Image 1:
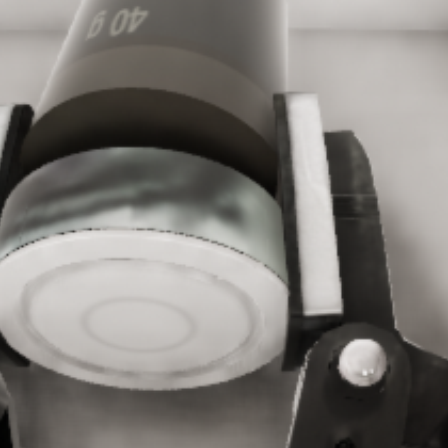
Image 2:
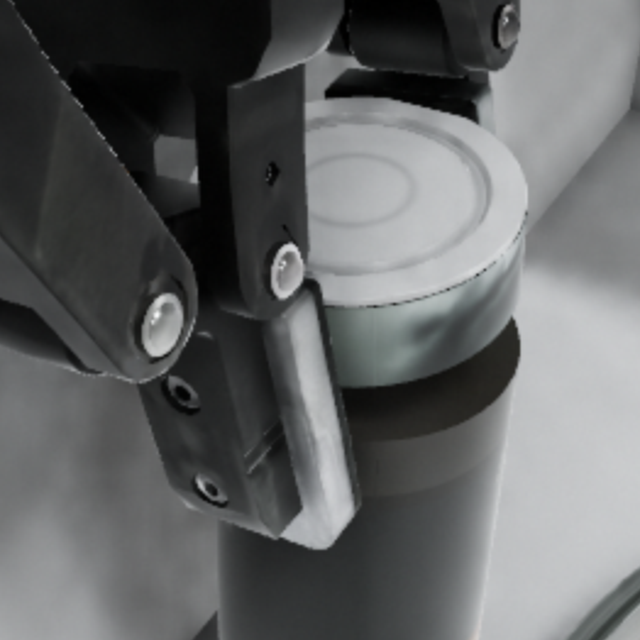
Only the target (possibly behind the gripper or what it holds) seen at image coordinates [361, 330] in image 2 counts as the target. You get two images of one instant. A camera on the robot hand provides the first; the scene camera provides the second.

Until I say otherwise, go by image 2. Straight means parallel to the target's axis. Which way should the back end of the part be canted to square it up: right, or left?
It should be canted right.
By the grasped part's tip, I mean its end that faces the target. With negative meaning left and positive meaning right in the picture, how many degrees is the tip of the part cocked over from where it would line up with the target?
3.4°
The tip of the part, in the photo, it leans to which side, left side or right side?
right
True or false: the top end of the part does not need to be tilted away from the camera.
False
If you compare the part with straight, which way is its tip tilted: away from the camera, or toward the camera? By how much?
Away from the camera, 3.8 degrees
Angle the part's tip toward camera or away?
toward
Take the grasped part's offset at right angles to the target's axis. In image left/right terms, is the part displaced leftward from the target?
Yes
